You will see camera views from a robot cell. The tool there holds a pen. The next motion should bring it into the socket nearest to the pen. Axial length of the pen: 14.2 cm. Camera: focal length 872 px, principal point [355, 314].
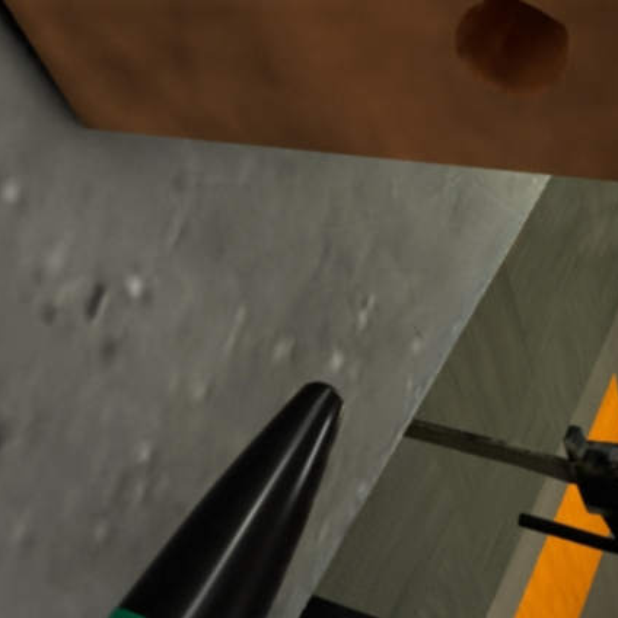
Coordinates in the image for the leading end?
[327, 392]
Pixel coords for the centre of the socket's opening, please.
[513, 49]
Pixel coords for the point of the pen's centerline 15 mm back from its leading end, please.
[231, 553]
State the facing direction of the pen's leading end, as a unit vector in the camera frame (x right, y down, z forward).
[0.45, -0.73, 0.52]
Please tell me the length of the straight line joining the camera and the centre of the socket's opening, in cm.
8.4 cm
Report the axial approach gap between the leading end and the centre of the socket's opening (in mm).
34 mm
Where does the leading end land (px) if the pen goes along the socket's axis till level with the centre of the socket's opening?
[474, 116]
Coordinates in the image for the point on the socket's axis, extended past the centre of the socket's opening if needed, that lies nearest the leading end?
[356, 344]
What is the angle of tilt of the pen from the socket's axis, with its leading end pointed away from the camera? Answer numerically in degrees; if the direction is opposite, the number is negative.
1.5
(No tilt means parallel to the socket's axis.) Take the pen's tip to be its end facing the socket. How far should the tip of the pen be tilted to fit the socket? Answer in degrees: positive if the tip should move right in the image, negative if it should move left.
-2.6°
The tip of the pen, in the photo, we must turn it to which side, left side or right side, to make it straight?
left
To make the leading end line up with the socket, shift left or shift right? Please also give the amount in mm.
0 mm
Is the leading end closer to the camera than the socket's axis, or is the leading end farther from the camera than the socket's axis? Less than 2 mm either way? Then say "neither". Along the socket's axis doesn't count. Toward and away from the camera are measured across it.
Farther
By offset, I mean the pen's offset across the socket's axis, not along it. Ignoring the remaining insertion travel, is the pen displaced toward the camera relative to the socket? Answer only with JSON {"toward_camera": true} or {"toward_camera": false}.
{"toward_camera": false}
